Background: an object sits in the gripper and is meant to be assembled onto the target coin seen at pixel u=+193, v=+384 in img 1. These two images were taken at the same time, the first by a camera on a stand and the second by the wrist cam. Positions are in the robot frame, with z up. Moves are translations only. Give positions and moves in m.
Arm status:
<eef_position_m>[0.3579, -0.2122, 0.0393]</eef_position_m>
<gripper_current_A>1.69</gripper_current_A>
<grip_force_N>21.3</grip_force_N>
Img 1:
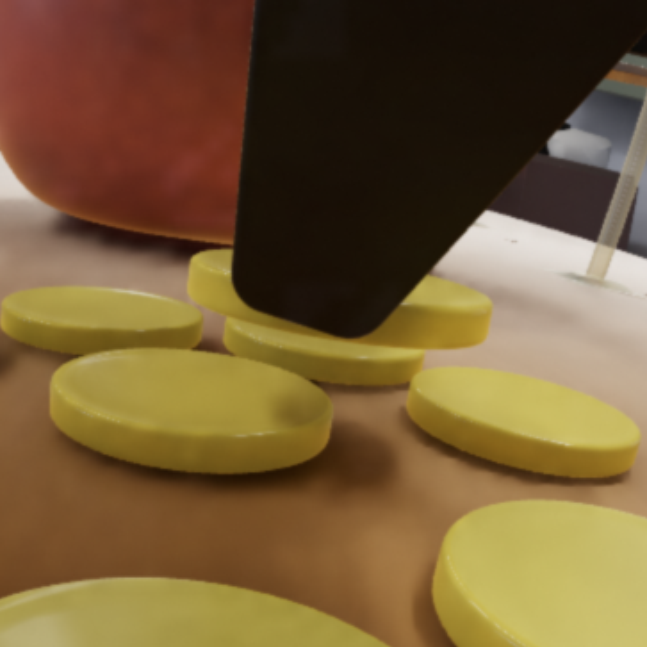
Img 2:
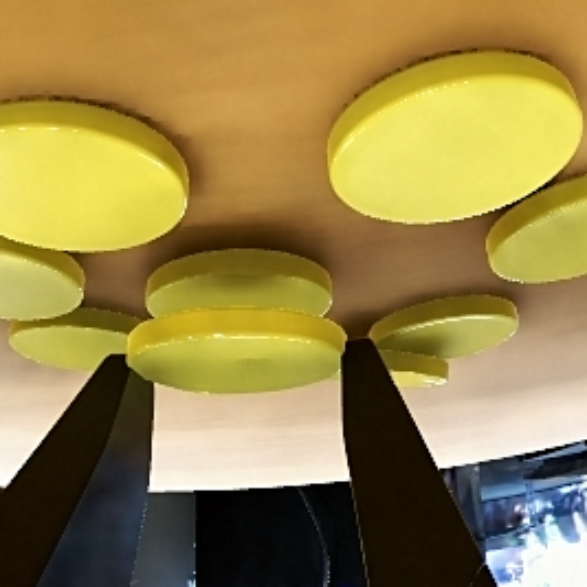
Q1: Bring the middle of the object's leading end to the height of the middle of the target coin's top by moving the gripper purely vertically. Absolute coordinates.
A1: [0.3579, -0.2122, 0.0296]
